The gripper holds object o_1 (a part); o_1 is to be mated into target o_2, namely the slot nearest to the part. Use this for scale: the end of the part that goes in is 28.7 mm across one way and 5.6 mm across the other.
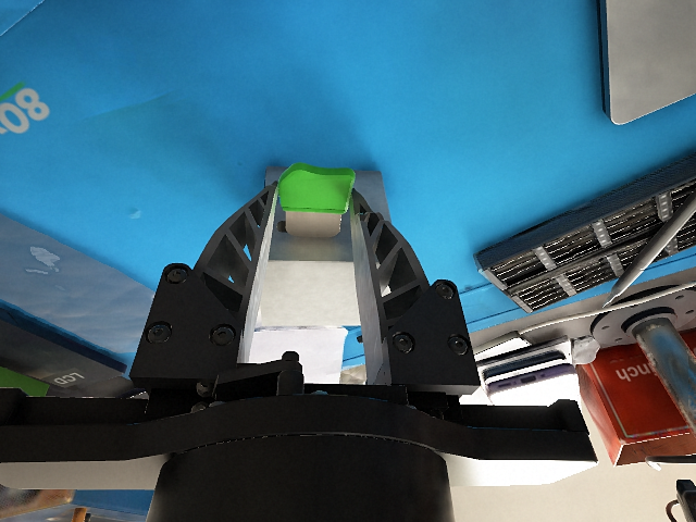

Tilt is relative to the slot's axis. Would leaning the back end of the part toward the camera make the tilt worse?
Yes

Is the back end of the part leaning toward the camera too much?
Yes

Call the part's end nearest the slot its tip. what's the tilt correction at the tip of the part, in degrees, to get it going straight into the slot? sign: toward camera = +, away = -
+13°

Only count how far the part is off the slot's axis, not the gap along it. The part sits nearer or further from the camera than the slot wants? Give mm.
Nearer, 7.0 mm.

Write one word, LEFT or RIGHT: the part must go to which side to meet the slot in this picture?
LEFT

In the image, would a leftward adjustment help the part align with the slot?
Yes

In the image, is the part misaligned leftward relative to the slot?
No
